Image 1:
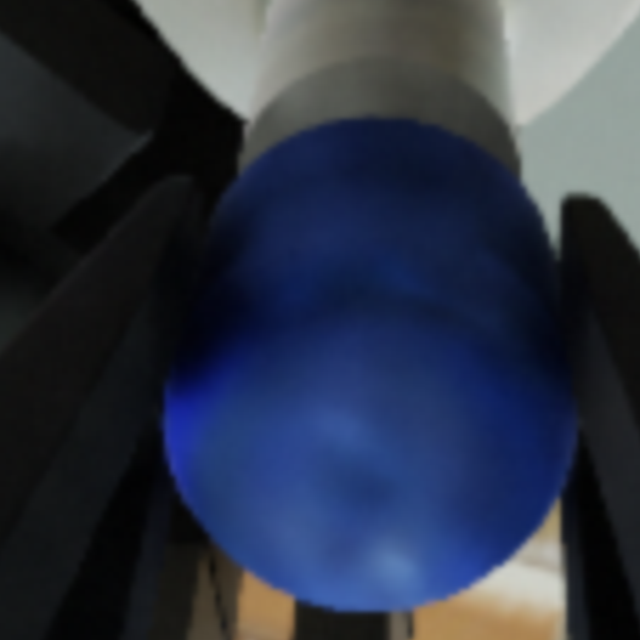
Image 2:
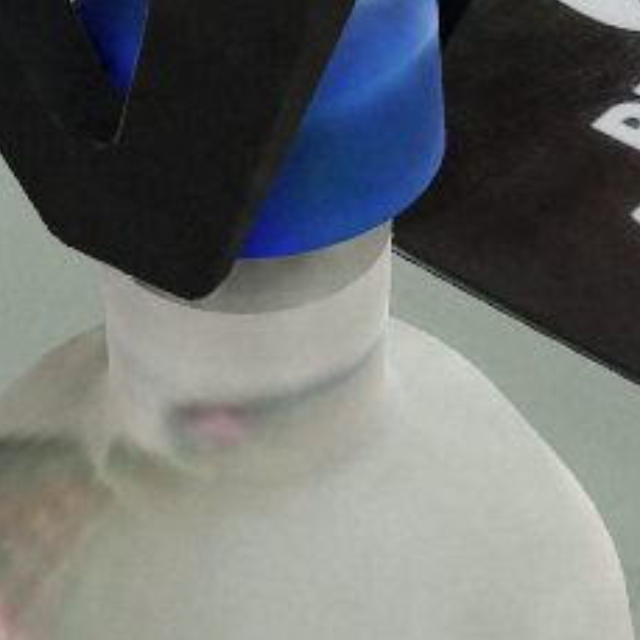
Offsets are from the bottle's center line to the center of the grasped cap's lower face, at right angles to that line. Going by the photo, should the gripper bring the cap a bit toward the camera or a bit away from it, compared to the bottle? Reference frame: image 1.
A bit toward the camera, 2.2 mm.
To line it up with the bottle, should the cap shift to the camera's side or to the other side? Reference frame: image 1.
the camera's side
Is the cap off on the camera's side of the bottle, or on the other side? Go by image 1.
the other side
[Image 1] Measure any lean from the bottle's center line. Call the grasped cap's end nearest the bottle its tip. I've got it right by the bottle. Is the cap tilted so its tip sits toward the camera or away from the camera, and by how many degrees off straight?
Tip away from the camera, 6°
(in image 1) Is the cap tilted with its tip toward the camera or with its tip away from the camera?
It's tilted 6° with its tip away from the camera.
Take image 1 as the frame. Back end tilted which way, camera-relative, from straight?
Toward the camera.
